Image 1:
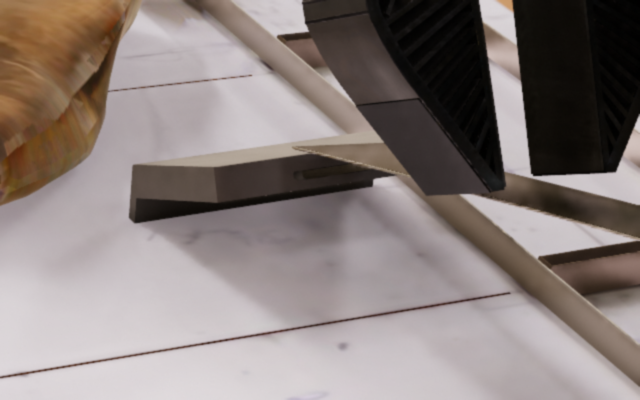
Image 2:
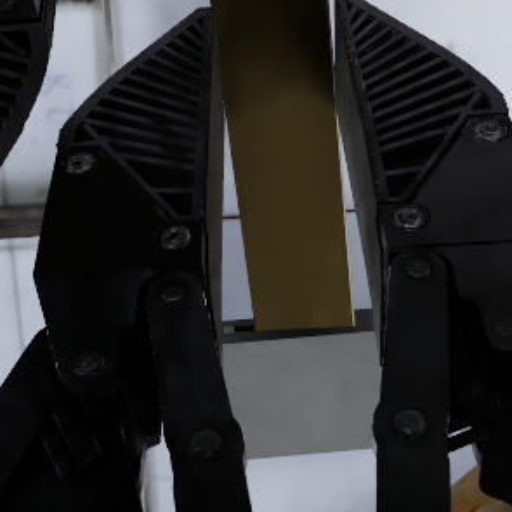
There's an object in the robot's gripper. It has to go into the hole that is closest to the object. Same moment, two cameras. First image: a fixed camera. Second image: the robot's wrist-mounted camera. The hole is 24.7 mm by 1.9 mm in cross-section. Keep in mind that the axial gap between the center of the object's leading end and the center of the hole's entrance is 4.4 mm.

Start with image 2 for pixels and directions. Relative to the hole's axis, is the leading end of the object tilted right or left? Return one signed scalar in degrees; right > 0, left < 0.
1
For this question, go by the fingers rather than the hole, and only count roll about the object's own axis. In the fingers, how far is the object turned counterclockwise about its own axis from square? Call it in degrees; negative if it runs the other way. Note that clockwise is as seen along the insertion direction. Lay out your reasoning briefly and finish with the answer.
Across its leading end, its midline runs from (255, 329) to (355, 325)
Square in the fingers, that would run from (255, 332) to (354, 322)
So it's rolled about 5° clockwise
Answer: -5
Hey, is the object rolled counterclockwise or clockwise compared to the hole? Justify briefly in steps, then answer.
Across its leading end, its midline runs from (255, 329) to (355, 325)
Matched to the hole, that would run from (255, 332) to (354, 322)
So it's rolled about 5° clockwise
Answer: clockwise
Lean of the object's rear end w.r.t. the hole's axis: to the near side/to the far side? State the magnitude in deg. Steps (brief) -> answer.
If it were straight, the object would be seen about 45° from end-on
It's seen about 52° from end-on
Its rear end leans 52 - 45 = 7° to the far side, so its leading end points to the near side
Answer: 7° to the far side
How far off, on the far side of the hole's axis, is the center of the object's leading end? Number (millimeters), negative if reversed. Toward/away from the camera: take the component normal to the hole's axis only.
-5.8
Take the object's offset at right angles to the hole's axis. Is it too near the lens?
Yes
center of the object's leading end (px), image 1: (337, 146)
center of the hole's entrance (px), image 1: (349, 168)
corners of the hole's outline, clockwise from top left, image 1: (302, 171), (395, 157), (396, 165), (303, 179)
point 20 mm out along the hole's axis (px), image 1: (394, 169)
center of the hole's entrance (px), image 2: (283, 325)
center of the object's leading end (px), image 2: (305, 327)
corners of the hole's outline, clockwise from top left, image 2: (233, 326), (333, 318), (334, 323), (233, 332)
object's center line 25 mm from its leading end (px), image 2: (295, 239)
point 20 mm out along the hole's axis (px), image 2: (278, 264)
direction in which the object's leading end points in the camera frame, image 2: [0.09, 0.88, 0.46]
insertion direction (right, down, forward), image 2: [0.05, 0.82, 0.57]
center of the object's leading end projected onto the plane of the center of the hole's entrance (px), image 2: (306, 340)
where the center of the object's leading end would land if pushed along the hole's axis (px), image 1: (327, 146)
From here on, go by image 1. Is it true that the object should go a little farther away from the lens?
Yes
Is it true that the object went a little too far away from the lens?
No
